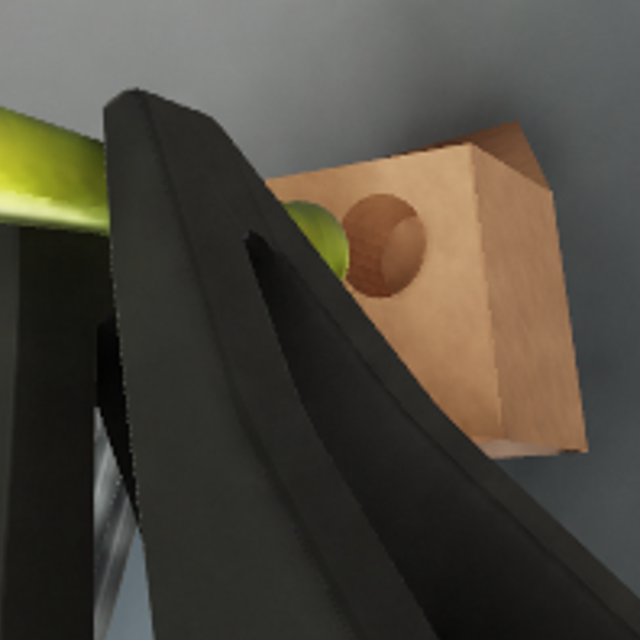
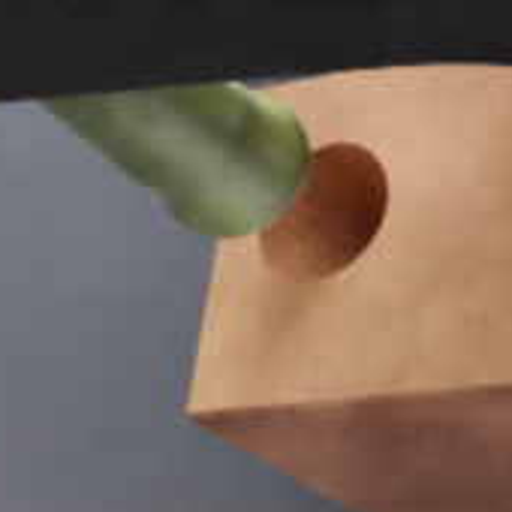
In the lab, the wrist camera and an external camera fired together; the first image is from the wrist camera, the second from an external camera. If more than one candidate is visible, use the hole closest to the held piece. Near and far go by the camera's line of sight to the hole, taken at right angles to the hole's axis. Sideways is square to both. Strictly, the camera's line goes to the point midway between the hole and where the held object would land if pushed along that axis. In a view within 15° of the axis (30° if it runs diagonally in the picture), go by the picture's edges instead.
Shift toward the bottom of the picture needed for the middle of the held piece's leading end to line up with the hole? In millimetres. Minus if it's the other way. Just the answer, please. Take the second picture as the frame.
-0.9

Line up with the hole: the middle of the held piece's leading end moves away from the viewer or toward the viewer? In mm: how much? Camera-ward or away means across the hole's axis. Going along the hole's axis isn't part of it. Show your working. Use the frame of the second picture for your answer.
The second picture: leading end at [255, 179], hole at [322, 214]
The first picture: leading end at [311, 258], hole at [379, 245]
Let g be the gap along the axis, d the offset away from the second picture's camera, and s the offset downward in the second picture
s ≈ 0.9 mm
In the second picture it looks 5.2 mm out along the axis: 0.71 g + 0.7 d = 5.2
In the first picture it looks 4.0 mm across the axis (down is positive): -0.99 d - 0.15 s = 4.0
Solving: g = 11.4 mm, d = -4.2 mm
Answer: 4.2 mm away
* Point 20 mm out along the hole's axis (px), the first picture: [298, 213]
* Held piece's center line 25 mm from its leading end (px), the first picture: [186, 224]
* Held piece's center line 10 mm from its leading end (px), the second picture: [168, 113]
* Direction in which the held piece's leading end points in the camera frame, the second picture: [0.54, 0.28, 0.80]
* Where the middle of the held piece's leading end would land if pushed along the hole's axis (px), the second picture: [347, 247]
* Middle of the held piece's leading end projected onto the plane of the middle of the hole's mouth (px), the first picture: [357, 273]

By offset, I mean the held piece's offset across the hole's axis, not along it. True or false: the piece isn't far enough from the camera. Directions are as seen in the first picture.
False

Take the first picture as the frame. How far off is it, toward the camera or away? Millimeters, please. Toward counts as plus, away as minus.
-1.6 mm
